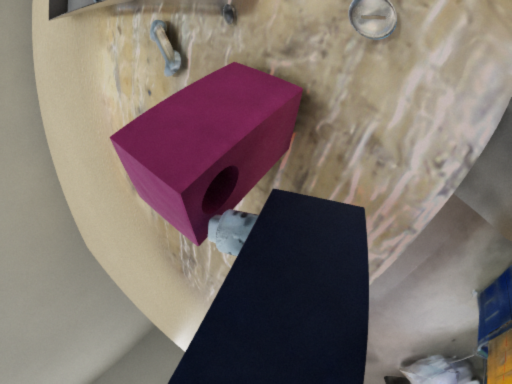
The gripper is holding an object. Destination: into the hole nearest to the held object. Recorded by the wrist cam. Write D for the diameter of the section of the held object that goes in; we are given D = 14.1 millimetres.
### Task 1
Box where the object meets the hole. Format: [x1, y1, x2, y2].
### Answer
[110, 100, 280, 270]
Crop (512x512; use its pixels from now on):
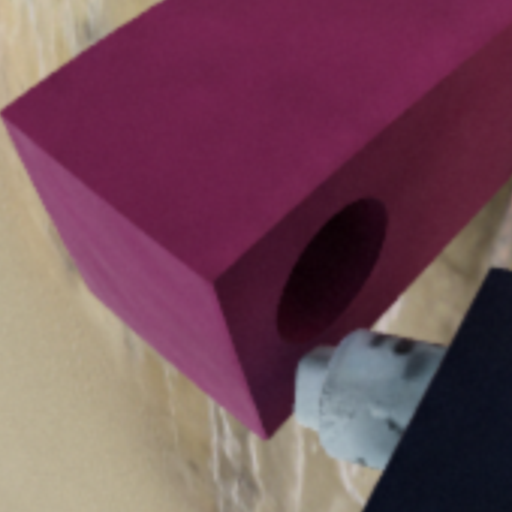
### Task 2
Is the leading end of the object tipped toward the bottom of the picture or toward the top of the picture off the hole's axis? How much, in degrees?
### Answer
21° down
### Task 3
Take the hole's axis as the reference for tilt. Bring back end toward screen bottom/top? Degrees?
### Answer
Toward screen bottom, 21°
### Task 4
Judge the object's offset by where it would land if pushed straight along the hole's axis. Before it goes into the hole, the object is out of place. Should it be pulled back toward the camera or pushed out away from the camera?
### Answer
Pulled back
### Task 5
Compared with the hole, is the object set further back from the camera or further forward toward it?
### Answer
Further back
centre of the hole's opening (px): [334, 272]
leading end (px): [306, 382]
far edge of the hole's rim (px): [356, 295]
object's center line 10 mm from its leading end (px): [394, 404]
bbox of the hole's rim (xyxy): [276, 196, 387, 344]
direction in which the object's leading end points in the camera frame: [-0.96, -0.18, 0.23]
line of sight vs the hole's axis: 66°
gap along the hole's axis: 3 mm
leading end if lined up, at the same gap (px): [354, 285]
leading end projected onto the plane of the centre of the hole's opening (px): [288, 369]
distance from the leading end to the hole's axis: 12 mm
